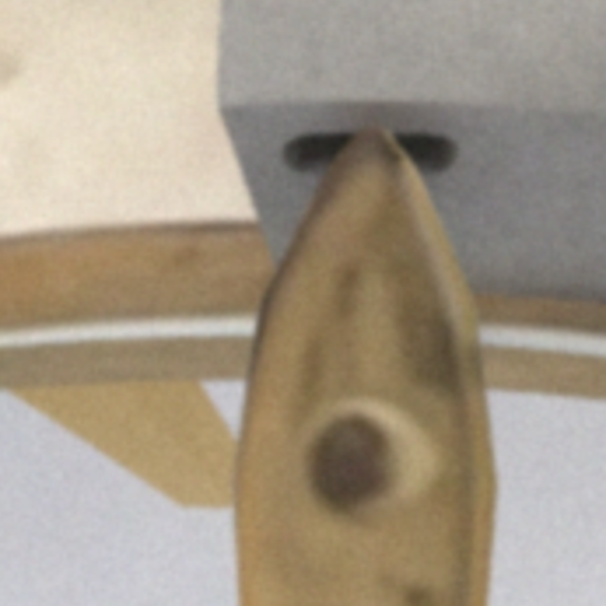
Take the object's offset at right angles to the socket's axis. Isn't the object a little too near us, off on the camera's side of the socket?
Yes
